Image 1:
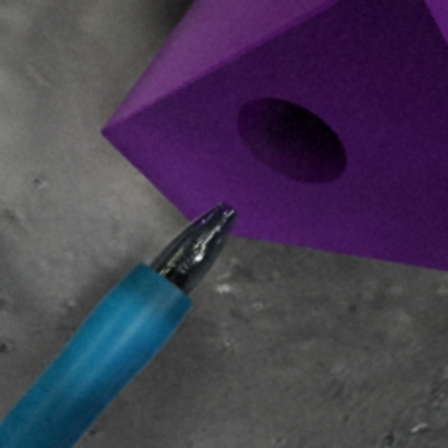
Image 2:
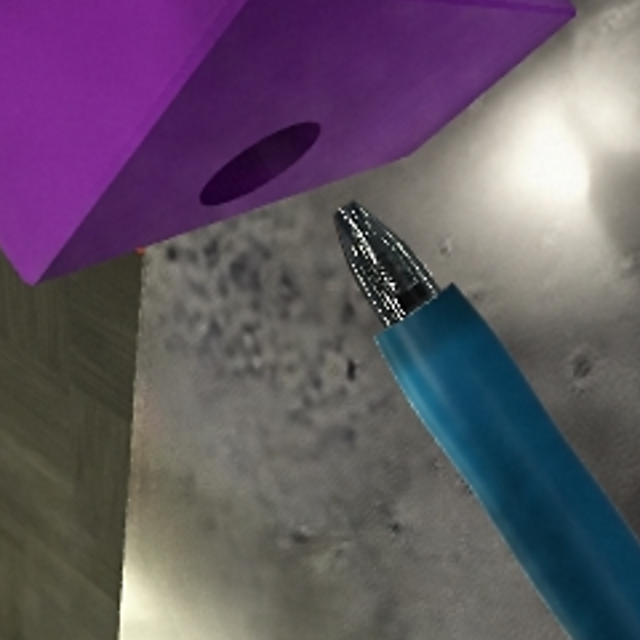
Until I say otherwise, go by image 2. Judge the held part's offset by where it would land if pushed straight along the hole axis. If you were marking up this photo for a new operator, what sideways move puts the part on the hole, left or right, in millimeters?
Left, 4.2 mm
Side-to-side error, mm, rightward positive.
4.2 mm
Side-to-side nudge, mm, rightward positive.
-4.2 mm
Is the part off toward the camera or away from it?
away
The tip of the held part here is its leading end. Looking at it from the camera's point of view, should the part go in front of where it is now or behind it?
front
